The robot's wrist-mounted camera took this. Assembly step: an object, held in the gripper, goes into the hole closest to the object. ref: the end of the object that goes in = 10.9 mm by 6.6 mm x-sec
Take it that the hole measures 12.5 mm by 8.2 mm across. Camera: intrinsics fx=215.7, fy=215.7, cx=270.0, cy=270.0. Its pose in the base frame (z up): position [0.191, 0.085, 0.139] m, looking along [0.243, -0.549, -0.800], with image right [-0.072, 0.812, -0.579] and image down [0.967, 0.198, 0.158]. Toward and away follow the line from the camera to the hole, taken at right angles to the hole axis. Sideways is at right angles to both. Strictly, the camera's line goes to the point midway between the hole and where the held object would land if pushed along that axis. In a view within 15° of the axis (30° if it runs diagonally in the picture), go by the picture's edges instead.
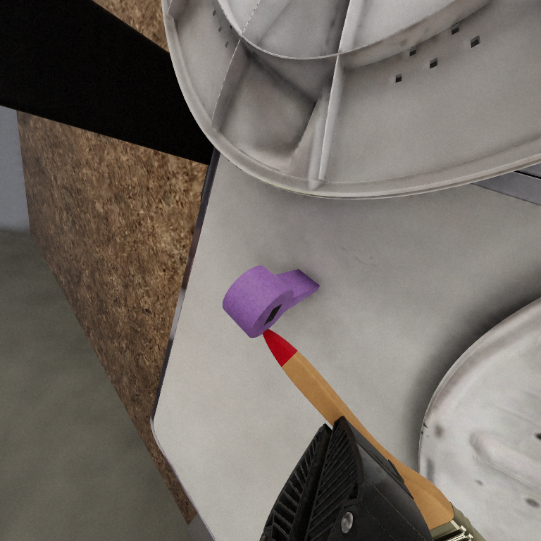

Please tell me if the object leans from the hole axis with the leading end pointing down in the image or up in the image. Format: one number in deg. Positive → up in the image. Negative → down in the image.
4

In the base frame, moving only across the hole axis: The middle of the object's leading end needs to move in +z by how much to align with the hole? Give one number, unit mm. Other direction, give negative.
-6.5

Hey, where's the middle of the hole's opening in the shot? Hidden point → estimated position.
[272, 314]

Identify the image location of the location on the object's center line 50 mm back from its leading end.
[331, 406]

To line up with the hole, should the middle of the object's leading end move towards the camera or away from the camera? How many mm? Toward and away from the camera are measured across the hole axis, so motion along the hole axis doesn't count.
Hard to tell from this view: probably between 1.0 mm towards and 8.0 mm away. A closer look or another angle would help.

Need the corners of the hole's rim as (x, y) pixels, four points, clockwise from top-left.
[273, 309], [281, 305], [272, 319], [264, 324]

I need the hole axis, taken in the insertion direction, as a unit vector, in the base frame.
[-0.43, -0.90, 0.00]

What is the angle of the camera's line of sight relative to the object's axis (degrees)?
82°

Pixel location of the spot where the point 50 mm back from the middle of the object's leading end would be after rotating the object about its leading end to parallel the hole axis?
[337, 403]

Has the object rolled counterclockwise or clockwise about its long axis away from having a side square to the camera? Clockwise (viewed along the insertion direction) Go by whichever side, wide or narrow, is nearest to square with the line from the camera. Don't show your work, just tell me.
counterclockwise

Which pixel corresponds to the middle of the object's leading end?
[265, 331]

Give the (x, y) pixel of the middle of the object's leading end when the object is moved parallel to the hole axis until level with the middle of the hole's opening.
[261, 327]

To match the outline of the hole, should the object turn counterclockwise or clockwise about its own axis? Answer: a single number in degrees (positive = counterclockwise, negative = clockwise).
11

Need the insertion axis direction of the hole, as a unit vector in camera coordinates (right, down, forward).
[-0.70, -0.59, 0.39]

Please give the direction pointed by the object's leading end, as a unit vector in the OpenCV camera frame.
[-0.67, -0.67, 0.32]

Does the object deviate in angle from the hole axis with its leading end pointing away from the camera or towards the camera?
towards

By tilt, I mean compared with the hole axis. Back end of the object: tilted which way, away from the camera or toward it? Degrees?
Away from the camera, 5°

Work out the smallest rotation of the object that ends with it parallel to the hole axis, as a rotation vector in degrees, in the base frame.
[1, -1, 6]
